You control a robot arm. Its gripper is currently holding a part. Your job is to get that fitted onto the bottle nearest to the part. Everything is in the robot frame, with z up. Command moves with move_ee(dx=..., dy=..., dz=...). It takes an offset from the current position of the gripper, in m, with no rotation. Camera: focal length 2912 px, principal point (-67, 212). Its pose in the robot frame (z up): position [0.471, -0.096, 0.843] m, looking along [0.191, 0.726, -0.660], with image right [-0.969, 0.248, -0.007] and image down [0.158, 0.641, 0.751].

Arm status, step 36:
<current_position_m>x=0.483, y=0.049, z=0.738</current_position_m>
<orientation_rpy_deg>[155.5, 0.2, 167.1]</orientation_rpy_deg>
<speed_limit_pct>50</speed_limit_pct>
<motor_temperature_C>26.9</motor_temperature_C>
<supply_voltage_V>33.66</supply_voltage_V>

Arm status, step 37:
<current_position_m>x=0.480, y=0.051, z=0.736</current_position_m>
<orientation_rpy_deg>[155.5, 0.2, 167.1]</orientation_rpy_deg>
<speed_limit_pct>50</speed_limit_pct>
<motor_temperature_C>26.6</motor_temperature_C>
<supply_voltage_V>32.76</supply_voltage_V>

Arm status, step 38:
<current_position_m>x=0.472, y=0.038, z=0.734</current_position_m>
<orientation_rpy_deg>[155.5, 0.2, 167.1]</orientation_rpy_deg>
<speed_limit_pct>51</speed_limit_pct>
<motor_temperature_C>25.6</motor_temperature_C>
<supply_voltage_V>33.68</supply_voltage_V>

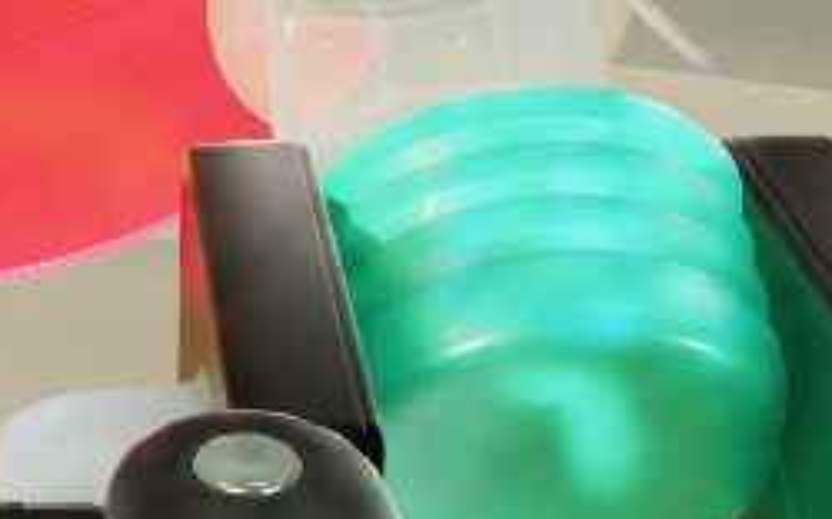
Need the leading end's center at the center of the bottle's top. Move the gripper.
move_ee(dx=0.003, dy=-0.001, dz=-0.002)
